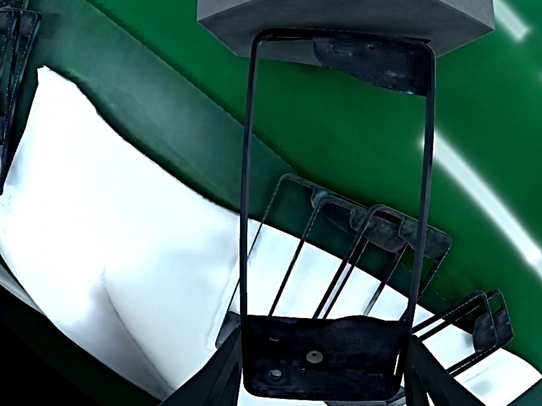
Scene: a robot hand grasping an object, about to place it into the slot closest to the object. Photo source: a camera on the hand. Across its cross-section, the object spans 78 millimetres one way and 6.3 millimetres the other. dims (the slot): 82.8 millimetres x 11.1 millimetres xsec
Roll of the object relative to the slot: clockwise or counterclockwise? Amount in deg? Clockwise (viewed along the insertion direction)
0 degrees

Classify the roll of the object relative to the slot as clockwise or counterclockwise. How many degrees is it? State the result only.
0 degrees

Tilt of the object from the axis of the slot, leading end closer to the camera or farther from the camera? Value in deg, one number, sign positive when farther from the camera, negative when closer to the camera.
9

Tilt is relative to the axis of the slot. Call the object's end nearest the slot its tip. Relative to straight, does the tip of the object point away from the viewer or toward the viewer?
away

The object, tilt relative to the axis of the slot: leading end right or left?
right

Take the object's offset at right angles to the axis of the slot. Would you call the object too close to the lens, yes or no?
Yes

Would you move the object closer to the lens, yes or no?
No
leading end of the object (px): (346, 33)
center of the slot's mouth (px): (344, 36)
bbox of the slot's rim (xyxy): [255, 36, 432, 45]
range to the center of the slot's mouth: 16.1 cm
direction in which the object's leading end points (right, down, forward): [0.06, -0.98, -0.17]
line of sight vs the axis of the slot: 74 degrees
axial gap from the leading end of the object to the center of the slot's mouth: 3.1 mm
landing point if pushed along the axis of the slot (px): (346, 26)
